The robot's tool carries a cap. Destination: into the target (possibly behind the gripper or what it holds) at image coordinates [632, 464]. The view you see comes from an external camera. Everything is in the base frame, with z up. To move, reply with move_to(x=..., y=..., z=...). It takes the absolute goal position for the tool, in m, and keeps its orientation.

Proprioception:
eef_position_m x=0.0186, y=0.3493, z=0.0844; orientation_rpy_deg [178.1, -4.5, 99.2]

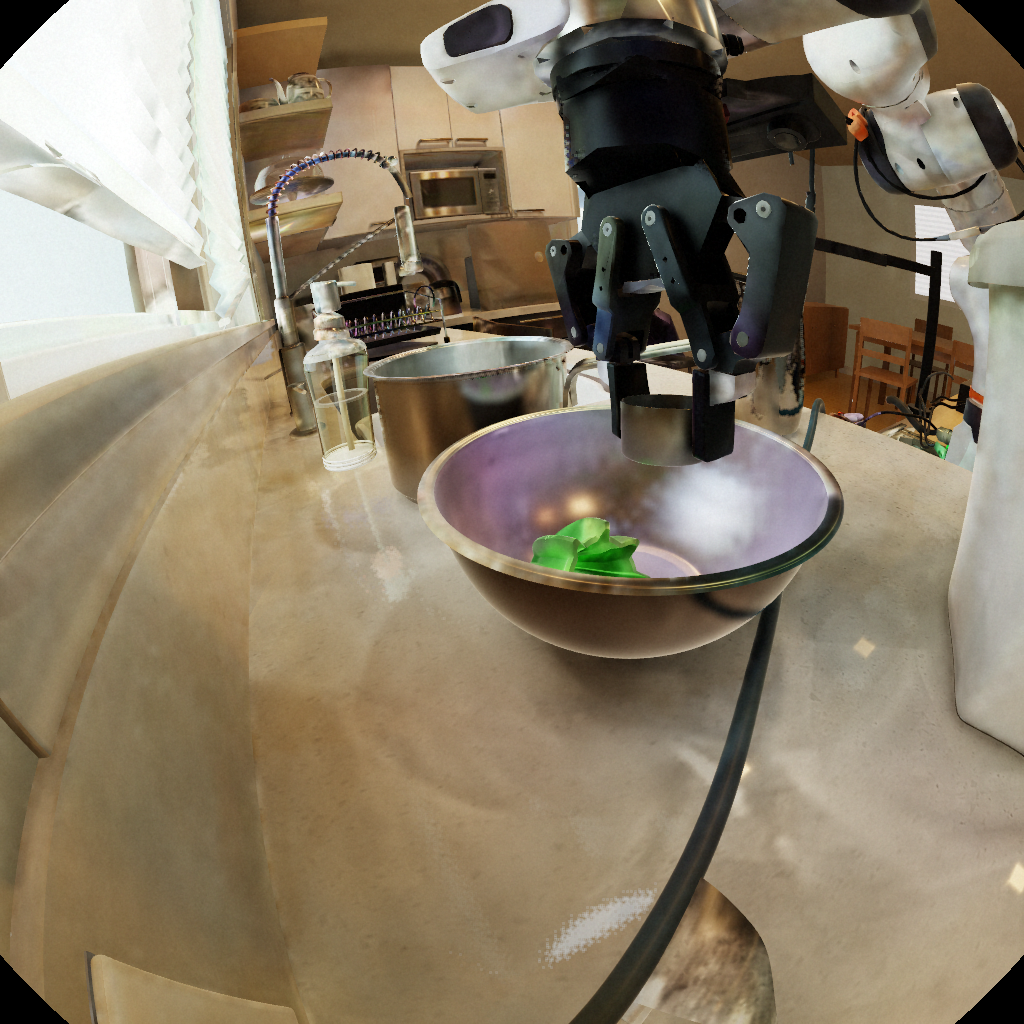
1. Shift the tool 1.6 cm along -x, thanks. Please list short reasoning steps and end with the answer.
Now at x=0.0186, y=0.3493, z=0.0844
Move by x=-0.0160, y=0.0000, z=0.0000
x: 0.0186 - 0.0160 = 0.0026
y: 0.3493 + 0.0000 = 0.3493
z: 0.0844 + 0.0000 = 0.0844
So: move_to(x=0.0026, y=0.3493, z=0.0844)

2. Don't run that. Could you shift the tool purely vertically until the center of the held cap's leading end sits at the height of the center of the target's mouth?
move_to(x=0.0186, y=0.3493, z=0.0790)
